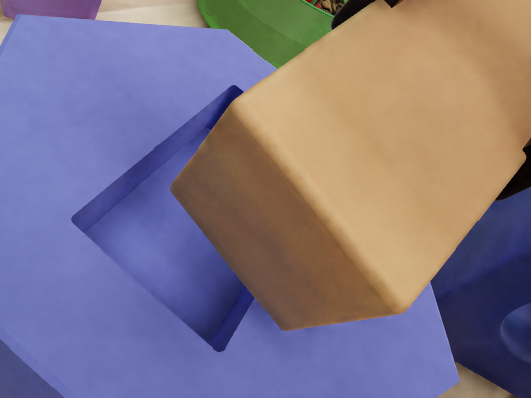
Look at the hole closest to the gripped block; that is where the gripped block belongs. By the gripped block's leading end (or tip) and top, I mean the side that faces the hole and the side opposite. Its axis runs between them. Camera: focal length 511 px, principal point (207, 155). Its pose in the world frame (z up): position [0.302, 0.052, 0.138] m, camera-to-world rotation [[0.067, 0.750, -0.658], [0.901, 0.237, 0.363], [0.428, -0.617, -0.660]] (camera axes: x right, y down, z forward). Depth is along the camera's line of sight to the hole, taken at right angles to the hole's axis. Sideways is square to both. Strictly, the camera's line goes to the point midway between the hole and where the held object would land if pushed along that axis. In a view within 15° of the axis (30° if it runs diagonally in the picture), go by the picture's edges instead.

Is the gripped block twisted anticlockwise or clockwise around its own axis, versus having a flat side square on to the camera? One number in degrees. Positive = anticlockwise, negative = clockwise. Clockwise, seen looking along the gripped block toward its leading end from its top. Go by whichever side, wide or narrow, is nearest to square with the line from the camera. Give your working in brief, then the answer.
Across its leading end, its midline runs from (280, 101) to (386, 221)
Square to the camera, that would run from (285, 97) to (382, 225)
So it's rolled about 5° anticlockwise
Final answer: 5
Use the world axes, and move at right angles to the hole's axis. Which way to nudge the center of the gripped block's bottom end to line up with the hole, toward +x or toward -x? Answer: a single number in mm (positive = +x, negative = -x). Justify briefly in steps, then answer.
Move to the right ≈ -15.5 mm, along [0.62, 0.78, 0.00]
Move away from the viewer ≈ -3.6 mm, along [-0.78, 0.62, 0.00]
x: -15.5 × 0.62 + -3.6 × -0.78 = -6.8 mm
Final answer: -6.8
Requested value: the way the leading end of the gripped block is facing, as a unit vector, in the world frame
[-0.32, 0.14, -0.94]
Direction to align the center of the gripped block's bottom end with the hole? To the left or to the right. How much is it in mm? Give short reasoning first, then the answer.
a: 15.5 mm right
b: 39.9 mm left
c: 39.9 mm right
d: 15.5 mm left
Leading end at (332, 160), hole at (228, 186)
Gap along the axis ≈ 25.7 mm
Pushed straight in, it lands at (277, 217)
Its miss has a component of 57.3 px to the right
Scale that way ≈ 3.7 px/mm
Offset = 57.3 / 3.7 = 15.5 mm
Final answer: d
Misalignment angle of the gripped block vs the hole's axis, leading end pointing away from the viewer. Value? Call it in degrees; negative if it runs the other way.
20
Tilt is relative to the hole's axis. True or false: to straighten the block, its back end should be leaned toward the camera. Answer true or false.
false
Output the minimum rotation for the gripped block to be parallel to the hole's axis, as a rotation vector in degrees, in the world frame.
[-8, -19, 0]
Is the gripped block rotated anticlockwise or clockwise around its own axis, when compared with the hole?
clockwise
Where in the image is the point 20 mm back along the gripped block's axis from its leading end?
(382, 125)
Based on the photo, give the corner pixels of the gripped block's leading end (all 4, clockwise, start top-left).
(163, 190), (369, 34), (464, 137), (282, 334)
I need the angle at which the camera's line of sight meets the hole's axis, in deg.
47
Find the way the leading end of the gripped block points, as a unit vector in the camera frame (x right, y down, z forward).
[-0.29, 0.37, 0.88]
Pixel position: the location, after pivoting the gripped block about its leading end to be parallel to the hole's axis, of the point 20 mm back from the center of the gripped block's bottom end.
(387, 103)
